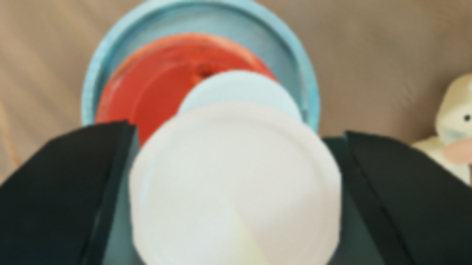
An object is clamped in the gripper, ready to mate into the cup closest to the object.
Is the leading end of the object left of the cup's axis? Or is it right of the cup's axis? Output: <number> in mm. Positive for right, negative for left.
11.1
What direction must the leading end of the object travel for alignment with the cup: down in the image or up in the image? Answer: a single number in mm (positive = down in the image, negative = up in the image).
-0.2
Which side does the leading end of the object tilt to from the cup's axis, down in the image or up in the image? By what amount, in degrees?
Up, 9°
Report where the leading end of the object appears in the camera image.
[238, 134]
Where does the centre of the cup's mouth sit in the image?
[191, 133]
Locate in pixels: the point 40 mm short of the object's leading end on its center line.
[234, 189]
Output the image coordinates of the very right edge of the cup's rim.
[282, 133]
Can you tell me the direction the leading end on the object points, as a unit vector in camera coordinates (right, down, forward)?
[0.06, -0.24, 0.97]
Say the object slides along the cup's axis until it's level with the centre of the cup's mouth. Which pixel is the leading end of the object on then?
[238, 134]
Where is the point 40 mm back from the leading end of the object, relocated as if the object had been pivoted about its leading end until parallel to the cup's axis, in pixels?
[234, 146]
